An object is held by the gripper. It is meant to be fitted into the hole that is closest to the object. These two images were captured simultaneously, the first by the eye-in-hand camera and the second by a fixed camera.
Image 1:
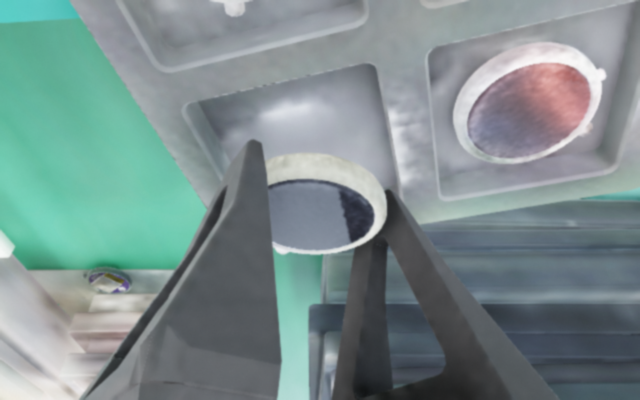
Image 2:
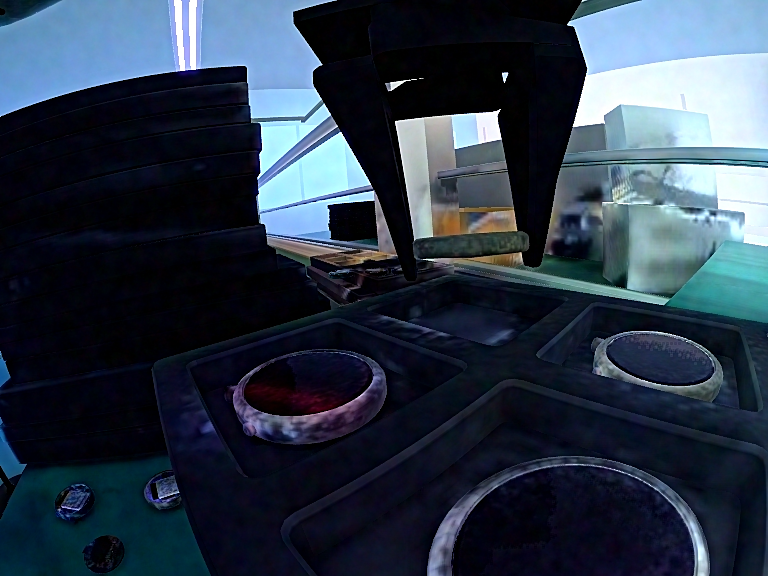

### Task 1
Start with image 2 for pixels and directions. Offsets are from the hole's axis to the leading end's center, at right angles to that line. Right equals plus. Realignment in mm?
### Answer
-0.8 mm

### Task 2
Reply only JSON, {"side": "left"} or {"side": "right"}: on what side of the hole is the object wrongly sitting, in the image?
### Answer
{"side": "right"}

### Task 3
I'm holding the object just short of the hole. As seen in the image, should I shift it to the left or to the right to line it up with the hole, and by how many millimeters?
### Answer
To the left, 0.8 mm

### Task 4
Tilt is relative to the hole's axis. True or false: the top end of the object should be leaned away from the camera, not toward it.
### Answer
False

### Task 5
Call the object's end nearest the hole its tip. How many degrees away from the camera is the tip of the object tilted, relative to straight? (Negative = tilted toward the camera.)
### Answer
-7°

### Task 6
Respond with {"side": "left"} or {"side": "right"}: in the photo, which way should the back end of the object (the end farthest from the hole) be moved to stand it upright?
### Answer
{"side": "right"}

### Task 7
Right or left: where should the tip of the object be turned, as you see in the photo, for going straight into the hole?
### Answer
left

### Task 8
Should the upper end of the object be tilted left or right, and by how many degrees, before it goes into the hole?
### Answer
Right, 2 degrees

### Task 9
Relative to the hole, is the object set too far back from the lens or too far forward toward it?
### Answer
Too far forward toward the lens, 5.3 mm.

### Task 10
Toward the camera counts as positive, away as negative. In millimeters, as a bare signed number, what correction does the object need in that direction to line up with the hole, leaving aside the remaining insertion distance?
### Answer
-5.3

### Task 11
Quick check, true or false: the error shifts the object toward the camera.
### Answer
True
